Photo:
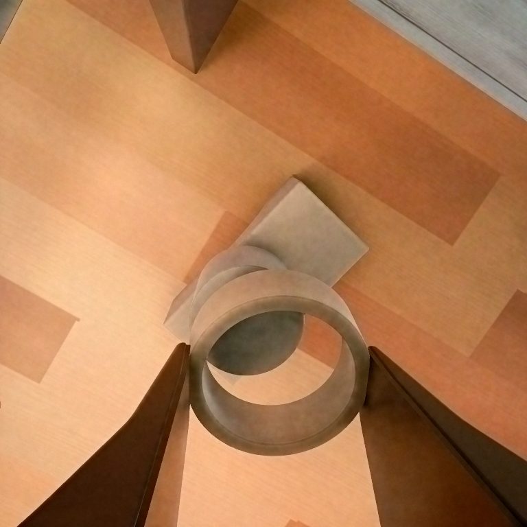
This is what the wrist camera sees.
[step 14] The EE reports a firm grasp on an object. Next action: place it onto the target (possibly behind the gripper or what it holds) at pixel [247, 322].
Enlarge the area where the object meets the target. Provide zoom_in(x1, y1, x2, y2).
zoom_in(130, 180, 430, 480)
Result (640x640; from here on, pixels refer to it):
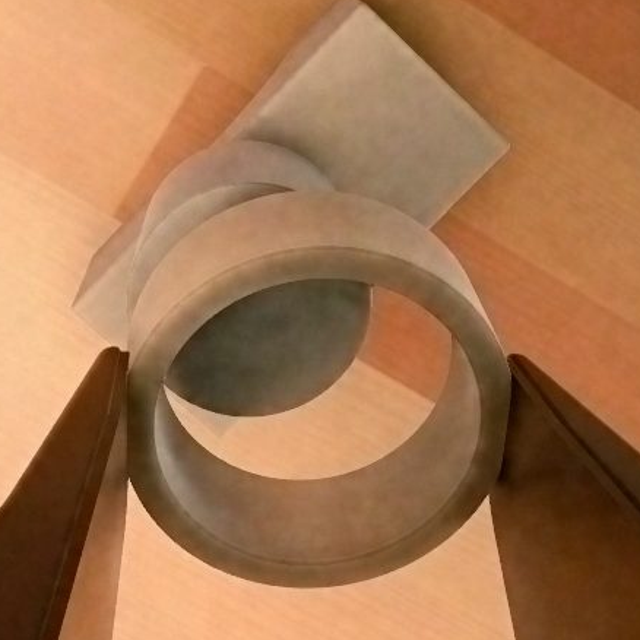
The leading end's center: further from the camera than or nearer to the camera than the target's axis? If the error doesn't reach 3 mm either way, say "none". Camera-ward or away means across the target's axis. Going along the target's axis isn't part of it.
further
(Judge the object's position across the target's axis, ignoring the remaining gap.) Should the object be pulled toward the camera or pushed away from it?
pulled
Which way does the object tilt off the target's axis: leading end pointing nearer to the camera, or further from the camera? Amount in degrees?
9° nearer
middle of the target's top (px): [250, 302]
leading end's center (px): [306, 355]
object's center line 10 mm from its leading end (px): [314, 401]
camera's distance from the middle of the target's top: 14.1 cm
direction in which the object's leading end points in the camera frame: [-0.07, -0.35, 0.93]
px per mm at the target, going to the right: 8.6
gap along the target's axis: 6.0 mm
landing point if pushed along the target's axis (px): [303, 337]
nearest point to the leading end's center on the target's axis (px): [250, 319]
